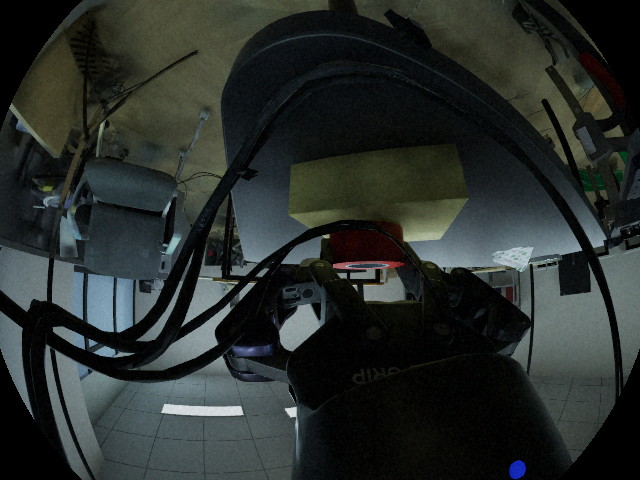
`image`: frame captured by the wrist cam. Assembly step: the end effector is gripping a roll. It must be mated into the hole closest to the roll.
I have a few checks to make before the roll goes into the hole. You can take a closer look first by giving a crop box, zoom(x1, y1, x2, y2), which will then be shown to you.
zoom(300, 160, 440, 300)
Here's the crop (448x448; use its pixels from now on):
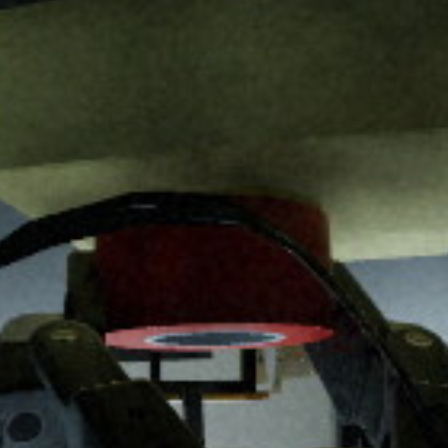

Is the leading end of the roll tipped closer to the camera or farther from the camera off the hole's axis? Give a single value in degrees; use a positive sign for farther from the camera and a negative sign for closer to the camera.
+1

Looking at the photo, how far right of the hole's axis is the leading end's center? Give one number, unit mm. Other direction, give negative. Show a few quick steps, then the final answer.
Leading end at [211, 227], hole at [206, 219]
Gap along the axis ≈ 2.7 mm
Pushed straight in, it lands at [211, 215]
Its miss has a component of 5.3 px right
Scale that way ≈ 4.5 px/mm
Offset = 5.3 / 4.5 = 1.2 mm
Answer: +1.2
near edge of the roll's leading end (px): [210, 193]
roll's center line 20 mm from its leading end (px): [214, 318]
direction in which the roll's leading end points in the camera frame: [0.01, -0.98, 0.21]
